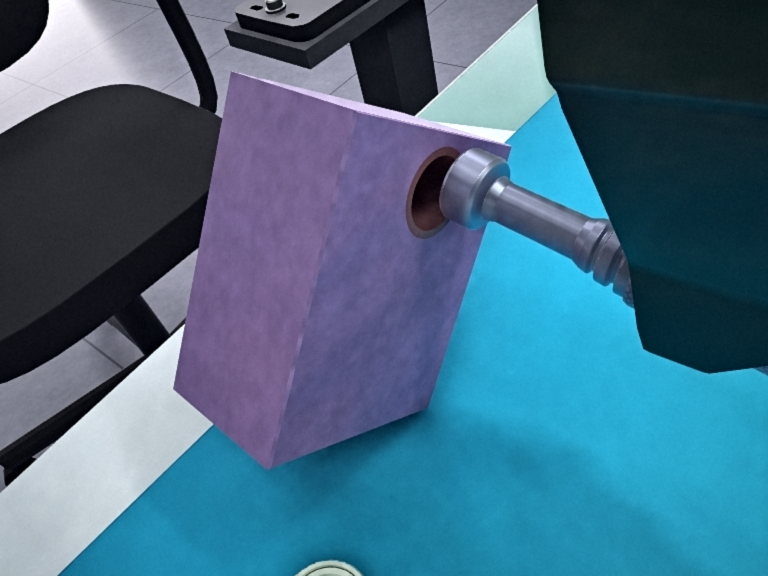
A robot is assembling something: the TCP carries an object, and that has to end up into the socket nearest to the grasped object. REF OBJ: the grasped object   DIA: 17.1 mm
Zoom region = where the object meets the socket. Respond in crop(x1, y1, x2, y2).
crop(360, 80, 680, 400)
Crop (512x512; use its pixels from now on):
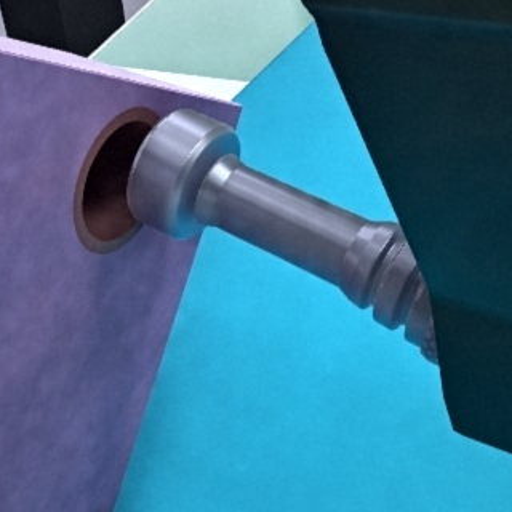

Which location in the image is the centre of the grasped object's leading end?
[160, 163]

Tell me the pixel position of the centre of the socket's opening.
[122, 182]

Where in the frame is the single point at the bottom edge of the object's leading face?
[134, 218]

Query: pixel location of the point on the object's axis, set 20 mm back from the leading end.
[281, 220]

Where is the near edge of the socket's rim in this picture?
[88, 170]

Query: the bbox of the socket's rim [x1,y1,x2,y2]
[82, 120, 160, 241]

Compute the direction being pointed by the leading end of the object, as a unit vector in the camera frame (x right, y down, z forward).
[-0.76, -0.46, 0.47]

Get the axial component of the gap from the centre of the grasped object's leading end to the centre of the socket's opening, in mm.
2.5

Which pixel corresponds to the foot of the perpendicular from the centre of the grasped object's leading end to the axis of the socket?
[136, 187]

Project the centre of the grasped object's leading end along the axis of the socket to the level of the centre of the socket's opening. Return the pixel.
[146, 158]

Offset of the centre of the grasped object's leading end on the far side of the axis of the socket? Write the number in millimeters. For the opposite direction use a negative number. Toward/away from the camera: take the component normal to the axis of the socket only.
3.7

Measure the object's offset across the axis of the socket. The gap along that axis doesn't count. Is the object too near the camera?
No

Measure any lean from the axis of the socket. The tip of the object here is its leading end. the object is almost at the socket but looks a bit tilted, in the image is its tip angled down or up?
its tip is angled up.

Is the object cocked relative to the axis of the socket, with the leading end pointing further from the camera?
No

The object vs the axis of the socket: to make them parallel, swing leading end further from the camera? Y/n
Yes
